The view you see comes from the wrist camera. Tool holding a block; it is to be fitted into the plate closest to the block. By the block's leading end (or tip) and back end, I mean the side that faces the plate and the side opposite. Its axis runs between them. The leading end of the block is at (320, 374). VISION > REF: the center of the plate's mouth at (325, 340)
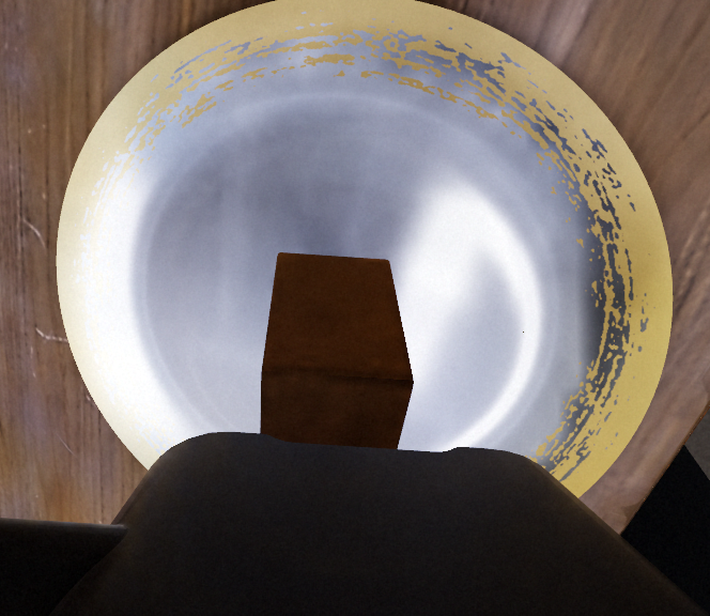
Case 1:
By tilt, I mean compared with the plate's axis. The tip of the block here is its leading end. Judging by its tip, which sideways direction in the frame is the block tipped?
Left
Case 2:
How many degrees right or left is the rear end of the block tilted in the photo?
14° right.
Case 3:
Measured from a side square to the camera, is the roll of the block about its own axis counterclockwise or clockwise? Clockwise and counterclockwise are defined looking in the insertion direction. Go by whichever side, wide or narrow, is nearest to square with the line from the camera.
clockwise
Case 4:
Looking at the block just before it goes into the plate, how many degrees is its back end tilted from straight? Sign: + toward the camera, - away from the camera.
-9°
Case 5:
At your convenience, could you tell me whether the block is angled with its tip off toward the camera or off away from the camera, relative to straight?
Toward
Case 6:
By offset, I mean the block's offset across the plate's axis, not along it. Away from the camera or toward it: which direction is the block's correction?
Away from the camera.
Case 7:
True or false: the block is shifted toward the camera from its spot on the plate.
True
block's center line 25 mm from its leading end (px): (320, 428)
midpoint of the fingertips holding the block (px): (312, 453)
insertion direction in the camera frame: [0.23, -0.38, 0.90]
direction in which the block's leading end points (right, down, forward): [0.04, -0.59, 0.81]
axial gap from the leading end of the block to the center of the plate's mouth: 38.4 mm
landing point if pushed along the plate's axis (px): (337, 329)
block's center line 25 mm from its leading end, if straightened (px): (305, 413)
